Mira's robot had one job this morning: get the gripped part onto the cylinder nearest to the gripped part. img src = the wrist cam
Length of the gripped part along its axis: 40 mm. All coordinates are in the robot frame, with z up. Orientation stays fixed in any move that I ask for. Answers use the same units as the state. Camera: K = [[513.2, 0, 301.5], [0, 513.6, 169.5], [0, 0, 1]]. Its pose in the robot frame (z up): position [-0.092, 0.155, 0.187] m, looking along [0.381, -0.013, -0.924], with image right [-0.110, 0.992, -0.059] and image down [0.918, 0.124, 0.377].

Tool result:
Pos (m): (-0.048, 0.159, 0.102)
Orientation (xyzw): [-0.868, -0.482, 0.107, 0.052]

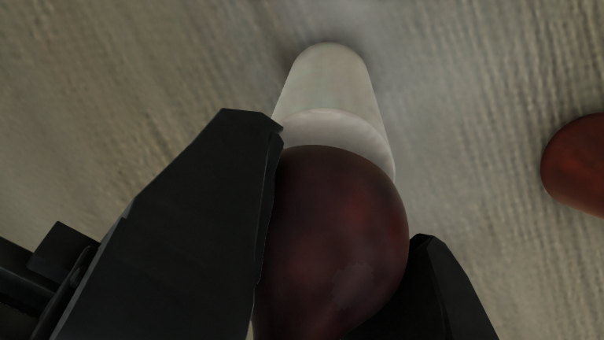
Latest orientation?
[-0.868, -0.482, 0.107, 0.052]

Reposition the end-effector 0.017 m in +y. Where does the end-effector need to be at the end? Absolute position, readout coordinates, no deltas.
(-0.048, 0.176, 0.102)
